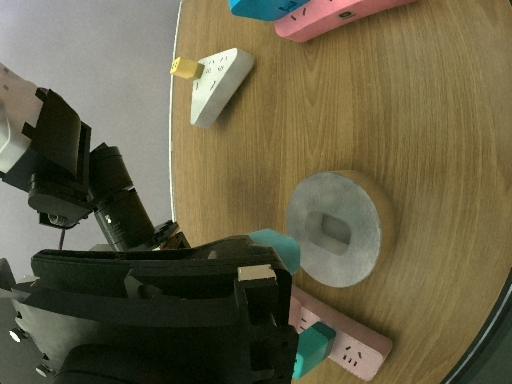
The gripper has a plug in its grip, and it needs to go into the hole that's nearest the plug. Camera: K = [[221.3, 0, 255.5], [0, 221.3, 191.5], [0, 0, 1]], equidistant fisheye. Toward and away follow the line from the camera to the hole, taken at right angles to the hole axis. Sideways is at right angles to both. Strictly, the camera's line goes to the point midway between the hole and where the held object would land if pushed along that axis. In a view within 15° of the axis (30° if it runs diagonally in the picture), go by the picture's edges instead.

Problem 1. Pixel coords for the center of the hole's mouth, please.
(326, 232)

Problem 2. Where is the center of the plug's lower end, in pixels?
(295, 244)

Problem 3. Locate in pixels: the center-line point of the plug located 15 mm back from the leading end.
(281, 249)

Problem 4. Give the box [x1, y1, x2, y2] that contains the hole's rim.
[304, 209, 351, 255]

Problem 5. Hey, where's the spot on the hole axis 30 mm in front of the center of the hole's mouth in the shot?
(299, 242)

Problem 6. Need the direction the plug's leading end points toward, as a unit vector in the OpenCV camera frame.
[0.82, -0.11, 0.56]

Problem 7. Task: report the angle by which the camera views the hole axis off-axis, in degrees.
40 deg

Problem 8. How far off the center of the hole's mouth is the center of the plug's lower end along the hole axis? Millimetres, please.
15 mm

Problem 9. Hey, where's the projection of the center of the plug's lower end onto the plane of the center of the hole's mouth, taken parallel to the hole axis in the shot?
(307, 240)

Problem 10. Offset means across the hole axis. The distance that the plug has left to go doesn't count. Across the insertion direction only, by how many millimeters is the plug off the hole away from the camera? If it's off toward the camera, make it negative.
+22 mm

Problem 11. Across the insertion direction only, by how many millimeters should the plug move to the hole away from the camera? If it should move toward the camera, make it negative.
-22 mm

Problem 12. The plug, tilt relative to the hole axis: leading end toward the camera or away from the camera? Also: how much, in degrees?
Toward, 1 deg

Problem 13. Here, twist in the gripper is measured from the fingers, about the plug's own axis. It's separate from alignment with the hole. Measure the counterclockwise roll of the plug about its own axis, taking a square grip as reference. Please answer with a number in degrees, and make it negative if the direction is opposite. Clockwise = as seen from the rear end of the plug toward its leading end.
1

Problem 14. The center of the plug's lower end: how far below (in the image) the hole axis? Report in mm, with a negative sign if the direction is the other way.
0

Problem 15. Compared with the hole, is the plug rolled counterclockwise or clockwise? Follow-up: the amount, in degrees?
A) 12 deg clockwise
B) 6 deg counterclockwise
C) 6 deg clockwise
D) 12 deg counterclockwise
B

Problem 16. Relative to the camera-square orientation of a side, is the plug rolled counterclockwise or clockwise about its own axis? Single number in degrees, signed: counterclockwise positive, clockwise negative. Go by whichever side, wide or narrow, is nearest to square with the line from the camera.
-32
